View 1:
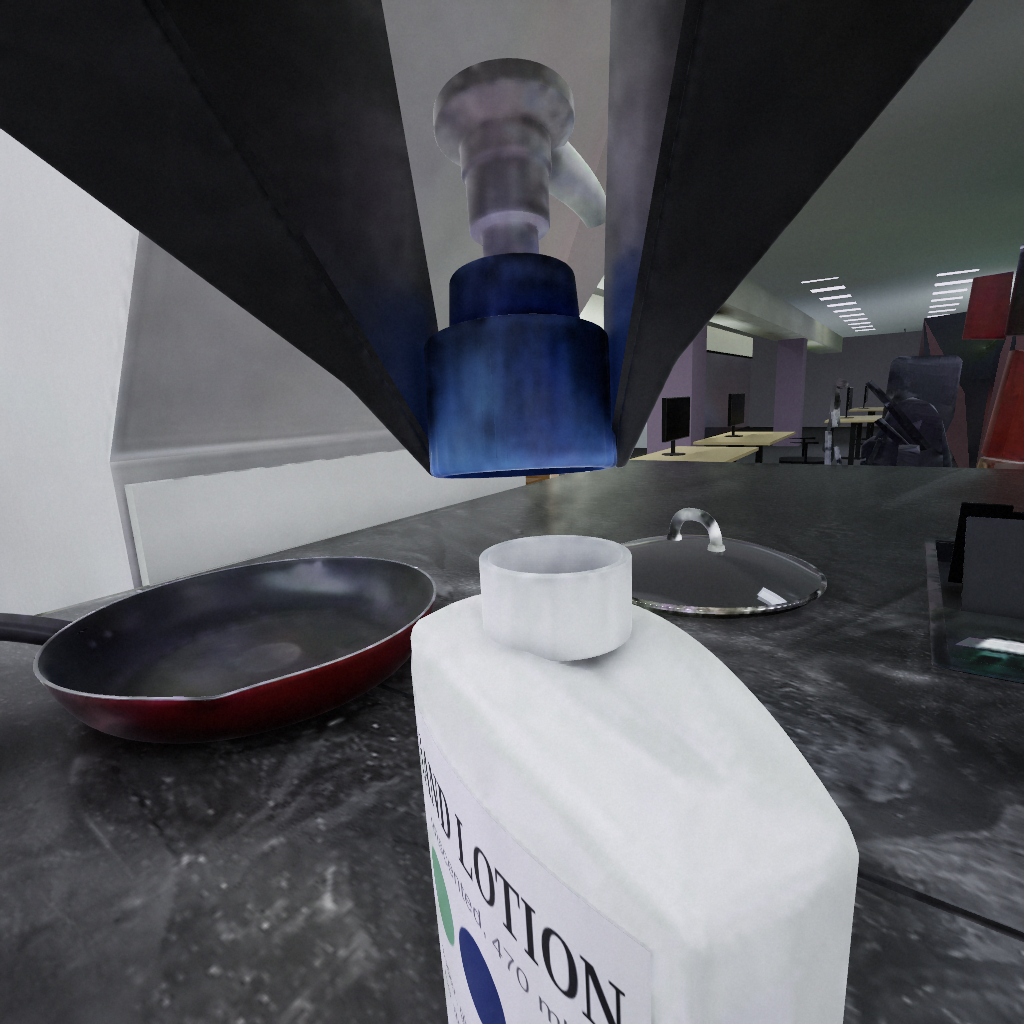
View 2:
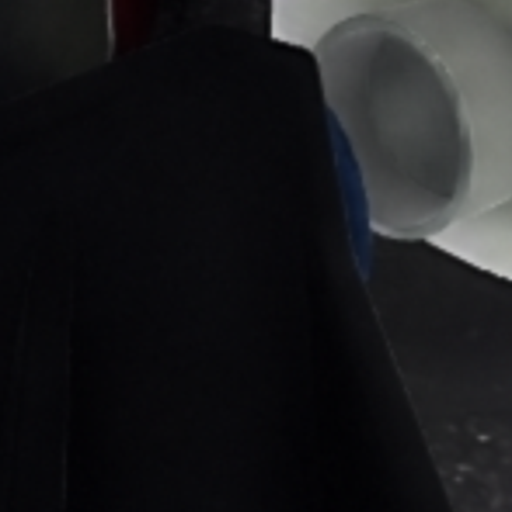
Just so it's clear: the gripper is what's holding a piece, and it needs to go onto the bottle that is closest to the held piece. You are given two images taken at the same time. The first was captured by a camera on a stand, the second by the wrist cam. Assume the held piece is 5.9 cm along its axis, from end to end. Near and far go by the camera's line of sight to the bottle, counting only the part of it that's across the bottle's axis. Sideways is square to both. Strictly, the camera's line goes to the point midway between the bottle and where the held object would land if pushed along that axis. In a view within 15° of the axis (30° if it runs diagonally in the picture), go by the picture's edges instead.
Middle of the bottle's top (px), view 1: (554, 552)
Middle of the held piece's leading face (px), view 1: (524, 473)
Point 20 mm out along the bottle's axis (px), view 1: (550, 437)
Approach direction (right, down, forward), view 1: [0.05, 0.98, 0.20]
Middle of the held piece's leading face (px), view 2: (286, 207)
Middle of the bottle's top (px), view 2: (379, 128)
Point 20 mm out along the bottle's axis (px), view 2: (247, 175)
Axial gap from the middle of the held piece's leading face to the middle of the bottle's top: 1.45 cm
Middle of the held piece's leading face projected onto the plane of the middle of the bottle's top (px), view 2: (377, 171)
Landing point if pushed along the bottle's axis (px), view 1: (527, 557)
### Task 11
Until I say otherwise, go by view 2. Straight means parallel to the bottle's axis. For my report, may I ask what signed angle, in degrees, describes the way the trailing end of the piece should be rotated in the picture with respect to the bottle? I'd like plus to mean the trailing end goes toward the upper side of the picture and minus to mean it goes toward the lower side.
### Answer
-8.3°
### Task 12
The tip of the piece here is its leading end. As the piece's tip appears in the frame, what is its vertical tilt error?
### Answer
Tip tilted down
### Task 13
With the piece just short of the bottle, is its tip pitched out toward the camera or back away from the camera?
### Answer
Out toward the camera
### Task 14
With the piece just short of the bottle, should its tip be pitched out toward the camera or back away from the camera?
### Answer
Back away from the camera
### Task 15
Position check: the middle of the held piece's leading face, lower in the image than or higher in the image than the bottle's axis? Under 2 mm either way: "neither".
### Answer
Lower
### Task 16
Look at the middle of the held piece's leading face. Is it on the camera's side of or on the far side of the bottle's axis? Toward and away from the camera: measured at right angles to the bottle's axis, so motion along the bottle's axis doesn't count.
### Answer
Far side
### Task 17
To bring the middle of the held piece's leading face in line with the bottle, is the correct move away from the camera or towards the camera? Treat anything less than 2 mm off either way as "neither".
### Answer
Towards
